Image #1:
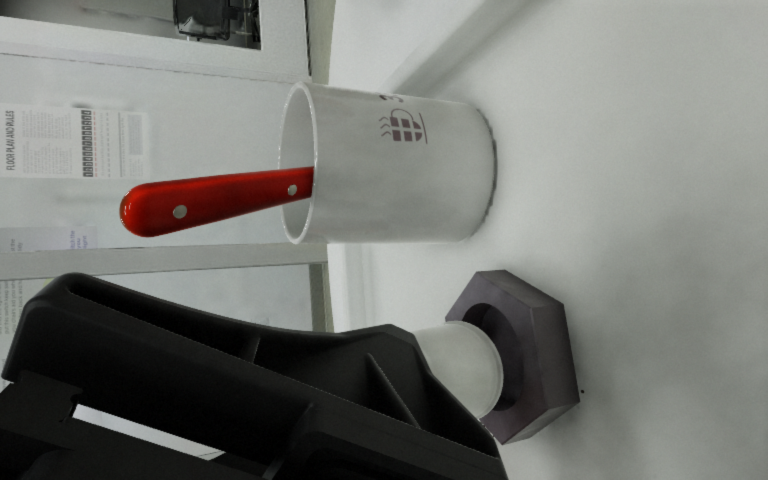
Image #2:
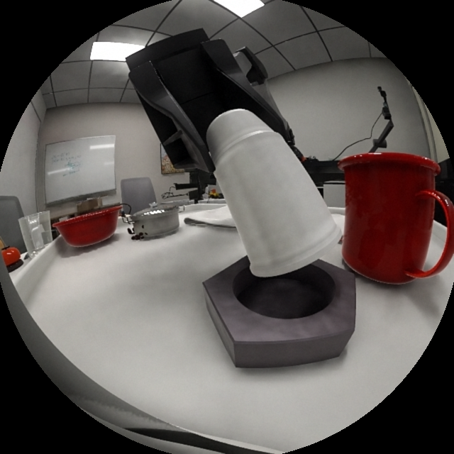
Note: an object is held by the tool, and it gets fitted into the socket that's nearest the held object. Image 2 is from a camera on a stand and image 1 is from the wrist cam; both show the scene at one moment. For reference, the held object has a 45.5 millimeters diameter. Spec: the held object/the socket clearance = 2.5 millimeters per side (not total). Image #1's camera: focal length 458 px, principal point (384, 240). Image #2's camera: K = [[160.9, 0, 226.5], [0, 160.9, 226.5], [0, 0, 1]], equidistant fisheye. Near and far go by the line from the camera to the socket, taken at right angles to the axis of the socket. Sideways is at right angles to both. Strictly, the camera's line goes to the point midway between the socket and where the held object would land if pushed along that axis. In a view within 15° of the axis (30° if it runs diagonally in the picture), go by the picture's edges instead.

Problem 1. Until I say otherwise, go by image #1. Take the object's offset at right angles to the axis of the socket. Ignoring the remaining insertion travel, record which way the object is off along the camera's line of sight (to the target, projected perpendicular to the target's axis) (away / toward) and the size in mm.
Away, 3.7 mm
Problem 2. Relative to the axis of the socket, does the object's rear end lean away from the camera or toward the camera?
toward
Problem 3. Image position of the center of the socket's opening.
(487, 355)
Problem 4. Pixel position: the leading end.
(459, 369)
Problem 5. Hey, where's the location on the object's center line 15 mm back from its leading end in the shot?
(441, 373)
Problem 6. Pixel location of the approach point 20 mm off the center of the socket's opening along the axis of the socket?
(452, 361)
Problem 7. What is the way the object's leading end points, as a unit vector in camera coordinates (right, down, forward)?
[0.65, 0.10, 0.75]
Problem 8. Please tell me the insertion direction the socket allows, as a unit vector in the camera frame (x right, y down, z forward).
[0.91, -0.03, 0.41]
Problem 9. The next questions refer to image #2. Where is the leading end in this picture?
(296, 250)
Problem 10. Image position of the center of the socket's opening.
(284, 281)
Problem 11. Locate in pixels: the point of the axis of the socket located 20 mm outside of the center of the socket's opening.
(287, 242)
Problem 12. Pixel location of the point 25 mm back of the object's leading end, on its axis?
(273, 201)
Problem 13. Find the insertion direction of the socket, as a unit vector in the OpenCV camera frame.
[0.07, 0.97, 0.22]
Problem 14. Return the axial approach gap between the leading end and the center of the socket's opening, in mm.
14.9 mm
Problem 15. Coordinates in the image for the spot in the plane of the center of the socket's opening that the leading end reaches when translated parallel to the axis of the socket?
(293, 278)
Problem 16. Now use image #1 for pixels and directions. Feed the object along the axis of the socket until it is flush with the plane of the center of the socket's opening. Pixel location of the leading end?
(485, 365)
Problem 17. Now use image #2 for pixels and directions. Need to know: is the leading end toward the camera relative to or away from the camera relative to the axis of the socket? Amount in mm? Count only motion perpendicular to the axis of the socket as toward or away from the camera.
away, 3.4 mm
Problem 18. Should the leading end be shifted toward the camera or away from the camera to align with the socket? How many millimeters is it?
toward, 3.4 mm
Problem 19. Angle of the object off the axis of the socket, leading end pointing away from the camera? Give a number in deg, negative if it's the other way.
-5
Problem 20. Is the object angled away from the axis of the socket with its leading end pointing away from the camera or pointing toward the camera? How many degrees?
toward, 5°
